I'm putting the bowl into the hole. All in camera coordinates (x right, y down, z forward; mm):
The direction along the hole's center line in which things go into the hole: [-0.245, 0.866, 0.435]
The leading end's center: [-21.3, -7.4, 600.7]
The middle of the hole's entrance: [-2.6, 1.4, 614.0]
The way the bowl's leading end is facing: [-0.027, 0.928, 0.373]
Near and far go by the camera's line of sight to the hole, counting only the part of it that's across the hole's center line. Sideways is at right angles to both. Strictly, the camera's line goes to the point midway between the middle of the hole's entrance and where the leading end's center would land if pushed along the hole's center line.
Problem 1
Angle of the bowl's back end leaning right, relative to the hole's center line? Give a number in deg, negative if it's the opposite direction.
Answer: -13
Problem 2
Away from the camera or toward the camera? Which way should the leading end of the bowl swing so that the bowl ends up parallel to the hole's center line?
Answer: away
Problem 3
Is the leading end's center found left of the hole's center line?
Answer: yes
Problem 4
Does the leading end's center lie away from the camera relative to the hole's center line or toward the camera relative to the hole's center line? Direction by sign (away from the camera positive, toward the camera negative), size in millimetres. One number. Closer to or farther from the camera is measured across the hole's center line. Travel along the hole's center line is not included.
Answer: -10.0
